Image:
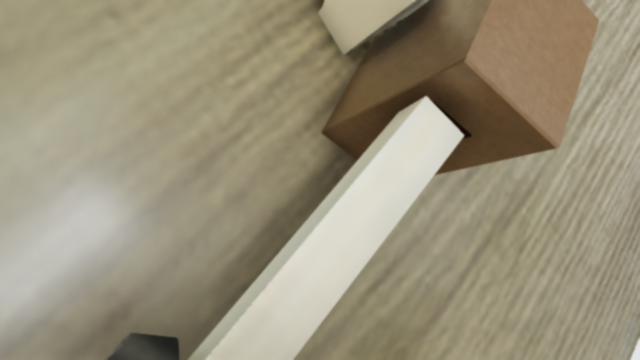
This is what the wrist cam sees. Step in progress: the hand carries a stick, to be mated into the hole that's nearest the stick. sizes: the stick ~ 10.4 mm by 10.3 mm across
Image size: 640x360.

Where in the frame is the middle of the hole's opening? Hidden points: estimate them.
[433, 126]
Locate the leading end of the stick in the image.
[430, 122]
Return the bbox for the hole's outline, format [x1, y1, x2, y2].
[396, 101, 473, 147]
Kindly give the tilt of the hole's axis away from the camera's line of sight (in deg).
57
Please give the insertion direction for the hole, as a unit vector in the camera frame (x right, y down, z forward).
[0.44, -0.82, 0.36]
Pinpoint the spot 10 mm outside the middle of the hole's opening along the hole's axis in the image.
[415, 166]
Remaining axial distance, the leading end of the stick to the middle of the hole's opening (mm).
3.3 mm
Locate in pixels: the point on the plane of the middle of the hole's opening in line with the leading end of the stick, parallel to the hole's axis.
[436, 109]
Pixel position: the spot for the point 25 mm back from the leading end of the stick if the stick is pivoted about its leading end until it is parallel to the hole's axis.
[378, 237]
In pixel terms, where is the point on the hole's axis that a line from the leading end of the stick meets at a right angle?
[427, 138]
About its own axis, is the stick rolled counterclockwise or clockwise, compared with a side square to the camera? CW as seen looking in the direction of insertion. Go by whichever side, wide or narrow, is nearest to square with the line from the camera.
clockwise
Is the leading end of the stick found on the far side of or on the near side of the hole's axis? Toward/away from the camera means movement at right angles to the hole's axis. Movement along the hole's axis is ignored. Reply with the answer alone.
near side
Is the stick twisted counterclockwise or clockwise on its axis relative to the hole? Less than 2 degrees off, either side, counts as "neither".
counterclockwise
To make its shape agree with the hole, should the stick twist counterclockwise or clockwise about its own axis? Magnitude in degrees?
7 degrees clockwise
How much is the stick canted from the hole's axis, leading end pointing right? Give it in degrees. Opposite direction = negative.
12
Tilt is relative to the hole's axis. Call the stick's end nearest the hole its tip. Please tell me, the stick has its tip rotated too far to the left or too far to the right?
Too far to the right.
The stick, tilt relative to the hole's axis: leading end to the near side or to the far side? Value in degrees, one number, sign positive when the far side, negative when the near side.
0
